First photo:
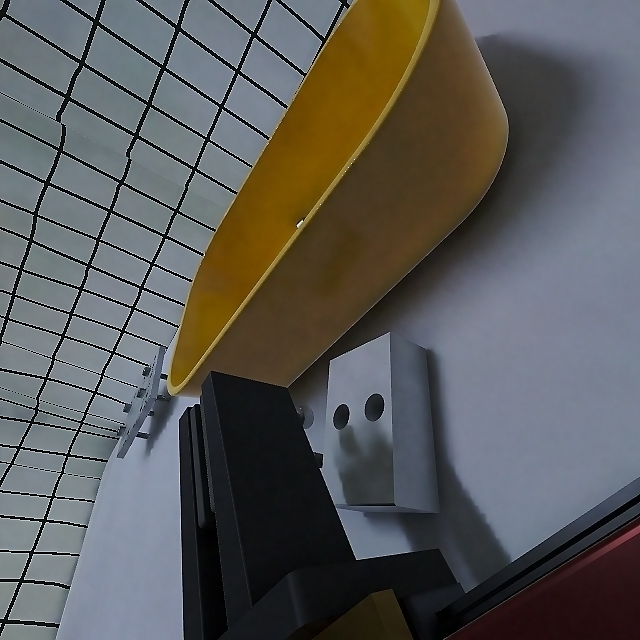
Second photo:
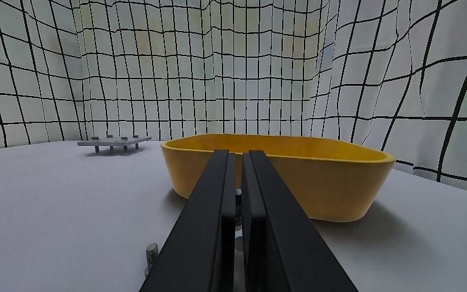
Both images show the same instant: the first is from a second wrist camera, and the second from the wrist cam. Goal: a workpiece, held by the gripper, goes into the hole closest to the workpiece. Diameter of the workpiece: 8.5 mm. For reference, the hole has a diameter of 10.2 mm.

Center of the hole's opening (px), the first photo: (341, 416)
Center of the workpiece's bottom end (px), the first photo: (306, 417)
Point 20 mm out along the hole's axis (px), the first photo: (299, 404)
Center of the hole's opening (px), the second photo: (241, 243)
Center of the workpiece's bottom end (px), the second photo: (236, 223)
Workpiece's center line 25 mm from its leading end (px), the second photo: (237, 193)
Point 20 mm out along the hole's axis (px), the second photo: (242, 213)
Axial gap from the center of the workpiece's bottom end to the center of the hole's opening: 15 mm
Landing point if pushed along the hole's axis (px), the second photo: (235, 246)
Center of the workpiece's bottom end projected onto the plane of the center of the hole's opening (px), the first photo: (337, 426)
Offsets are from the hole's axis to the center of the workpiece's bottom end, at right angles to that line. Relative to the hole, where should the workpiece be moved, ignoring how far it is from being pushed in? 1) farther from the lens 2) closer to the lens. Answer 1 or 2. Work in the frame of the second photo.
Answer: 1
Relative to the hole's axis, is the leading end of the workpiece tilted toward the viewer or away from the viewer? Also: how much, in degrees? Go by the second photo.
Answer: Away, 20°
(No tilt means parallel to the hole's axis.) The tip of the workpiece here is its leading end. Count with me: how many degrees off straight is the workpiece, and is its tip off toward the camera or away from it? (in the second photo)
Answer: 20 degrees, away from the camera.
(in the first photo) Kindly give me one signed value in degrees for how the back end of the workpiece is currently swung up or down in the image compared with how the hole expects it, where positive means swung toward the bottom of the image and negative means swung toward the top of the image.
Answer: +12°
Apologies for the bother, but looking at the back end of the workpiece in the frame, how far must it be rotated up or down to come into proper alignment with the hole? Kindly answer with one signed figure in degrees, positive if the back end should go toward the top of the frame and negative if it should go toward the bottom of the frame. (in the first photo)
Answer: +12°
